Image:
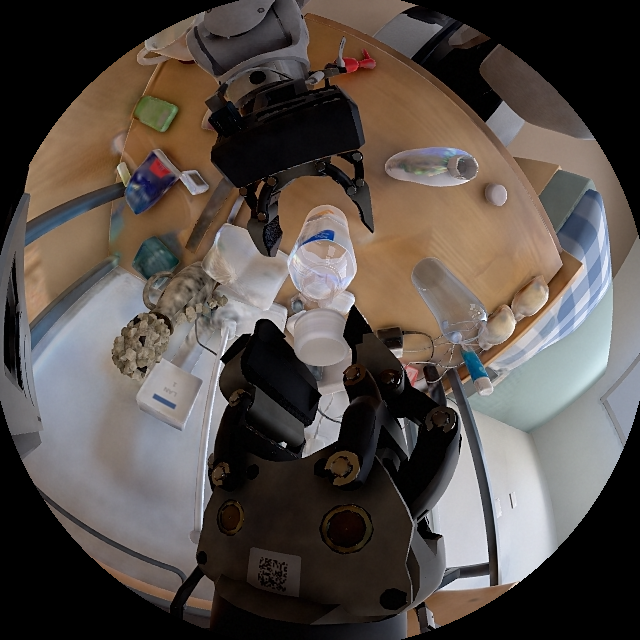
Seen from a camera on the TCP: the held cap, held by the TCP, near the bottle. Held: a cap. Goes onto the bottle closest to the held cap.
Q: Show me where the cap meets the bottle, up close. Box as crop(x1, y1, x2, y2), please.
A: crop(250, 230, 390, 370)
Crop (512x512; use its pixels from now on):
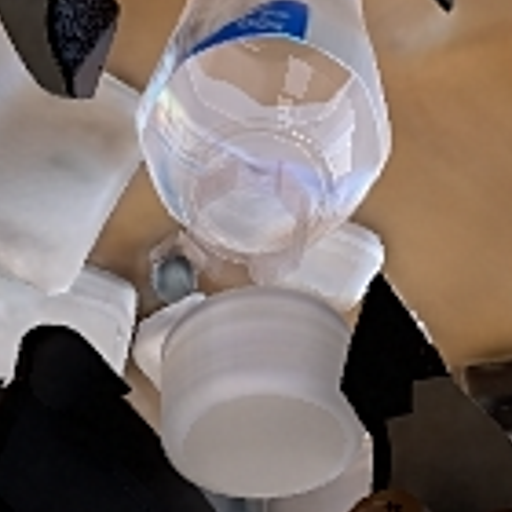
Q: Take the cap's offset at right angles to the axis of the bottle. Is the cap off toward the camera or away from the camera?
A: toward the camera
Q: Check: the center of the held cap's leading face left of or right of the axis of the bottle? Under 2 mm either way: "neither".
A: Right
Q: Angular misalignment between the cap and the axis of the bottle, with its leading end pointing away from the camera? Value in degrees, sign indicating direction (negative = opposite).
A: -7.7
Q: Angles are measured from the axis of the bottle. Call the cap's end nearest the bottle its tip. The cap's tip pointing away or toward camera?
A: toward
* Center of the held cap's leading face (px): (258, 356)
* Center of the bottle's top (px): (246, 238)
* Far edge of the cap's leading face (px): (250, 417)
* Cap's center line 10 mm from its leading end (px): (262, 406)
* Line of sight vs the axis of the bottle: 31.3°
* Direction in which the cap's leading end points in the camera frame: [-0.05, -0.71, 0.70]
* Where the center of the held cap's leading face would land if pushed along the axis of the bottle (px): (268, 229)
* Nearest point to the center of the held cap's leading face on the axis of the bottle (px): (231, 366)
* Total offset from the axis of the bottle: 4.7 mm
